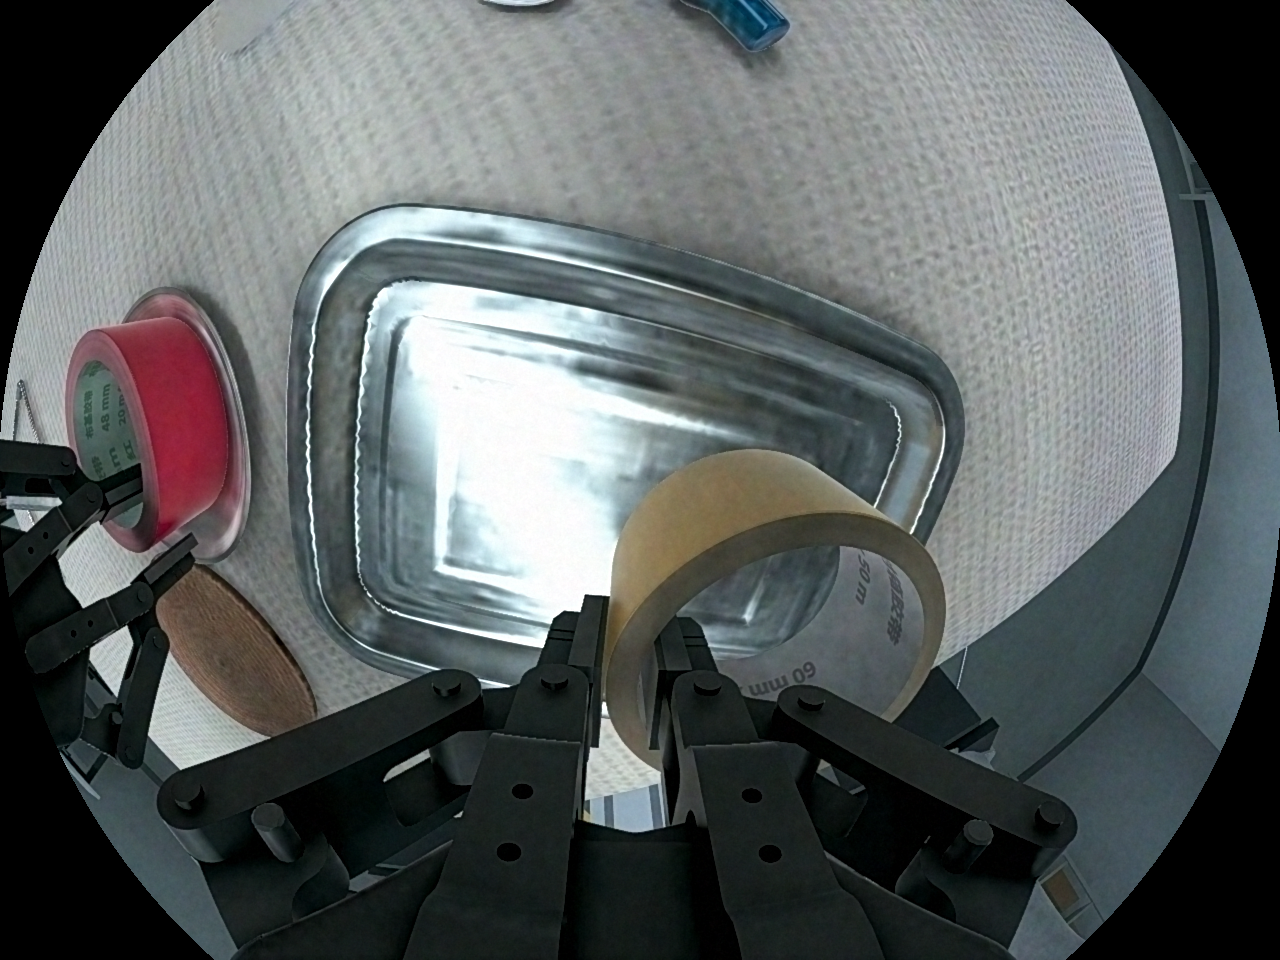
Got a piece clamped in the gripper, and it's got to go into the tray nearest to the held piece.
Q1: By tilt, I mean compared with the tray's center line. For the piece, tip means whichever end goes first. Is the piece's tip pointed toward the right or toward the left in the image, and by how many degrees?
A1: Toward the right, 1.6°

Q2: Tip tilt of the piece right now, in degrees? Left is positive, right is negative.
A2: -1.6°

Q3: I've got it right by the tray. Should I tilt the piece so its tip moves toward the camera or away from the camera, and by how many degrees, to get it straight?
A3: Tip toward the camera, 4.2°

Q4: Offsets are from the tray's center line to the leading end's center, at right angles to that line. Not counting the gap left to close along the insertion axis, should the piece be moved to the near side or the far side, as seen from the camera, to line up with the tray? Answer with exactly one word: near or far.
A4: near
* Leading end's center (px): (741, 576)
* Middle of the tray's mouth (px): (619, 537)
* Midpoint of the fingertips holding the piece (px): (625, 640)
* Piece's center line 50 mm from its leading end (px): (784, 667)
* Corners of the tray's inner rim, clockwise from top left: (331, 236), (962, 399), (811, 712), (328, 636)
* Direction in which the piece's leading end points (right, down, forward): [-0.03, -0.29, 0.96]
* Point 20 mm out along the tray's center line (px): (621, 568)
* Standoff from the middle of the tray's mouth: 7 mm
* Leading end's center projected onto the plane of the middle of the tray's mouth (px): (736, 566)
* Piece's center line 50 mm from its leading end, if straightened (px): (791, 675)
